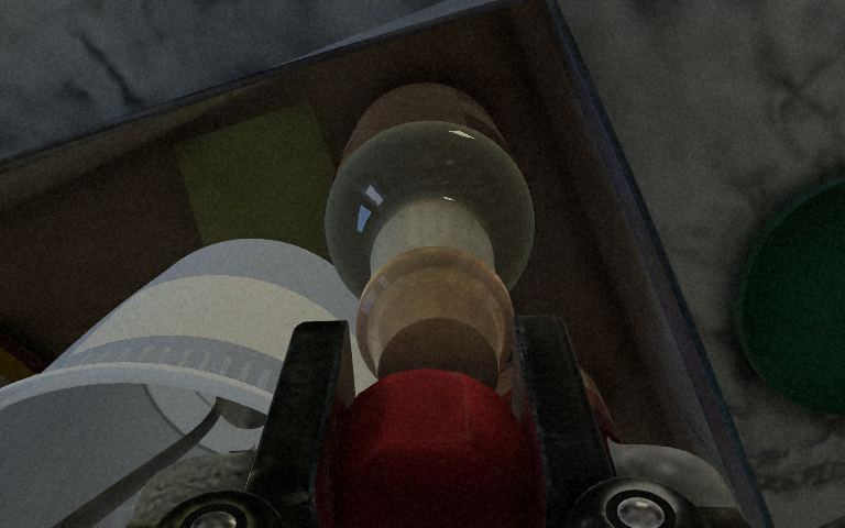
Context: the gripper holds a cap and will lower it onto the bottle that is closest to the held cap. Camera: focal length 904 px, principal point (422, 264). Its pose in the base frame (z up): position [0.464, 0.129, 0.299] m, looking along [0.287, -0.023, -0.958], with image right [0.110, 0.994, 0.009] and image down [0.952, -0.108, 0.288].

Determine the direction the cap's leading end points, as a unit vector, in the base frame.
[-0.13, 0.03, -0.99]
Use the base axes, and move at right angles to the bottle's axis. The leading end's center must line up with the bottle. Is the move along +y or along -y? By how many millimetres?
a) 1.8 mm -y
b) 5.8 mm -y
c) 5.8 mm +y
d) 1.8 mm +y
d
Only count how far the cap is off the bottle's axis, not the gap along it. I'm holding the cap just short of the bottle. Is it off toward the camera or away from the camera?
It's off away from the camera.
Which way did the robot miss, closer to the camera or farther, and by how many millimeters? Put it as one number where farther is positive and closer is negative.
+2.5 mm
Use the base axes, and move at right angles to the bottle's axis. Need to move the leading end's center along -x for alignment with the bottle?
Yes
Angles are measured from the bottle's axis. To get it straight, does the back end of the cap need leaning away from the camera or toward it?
Toward the camera
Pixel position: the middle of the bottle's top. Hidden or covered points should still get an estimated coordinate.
(438, 374)
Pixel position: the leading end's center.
(429, 448)
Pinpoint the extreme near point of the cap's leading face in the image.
(424, 367)
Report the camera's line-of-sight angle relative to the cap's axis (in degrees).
36
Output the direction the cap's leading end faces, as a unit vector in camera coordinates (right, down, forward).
[0.00, -0.41, 0.91]
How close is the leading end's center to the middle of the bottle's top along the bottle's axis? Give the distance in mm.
17.3 mm
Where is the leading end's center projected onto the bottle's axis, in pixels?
(441, 430)
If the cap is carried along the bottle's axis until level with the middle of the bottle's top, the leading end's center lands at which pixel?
(427, 391)
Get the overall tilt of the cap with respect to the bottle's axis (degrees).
8
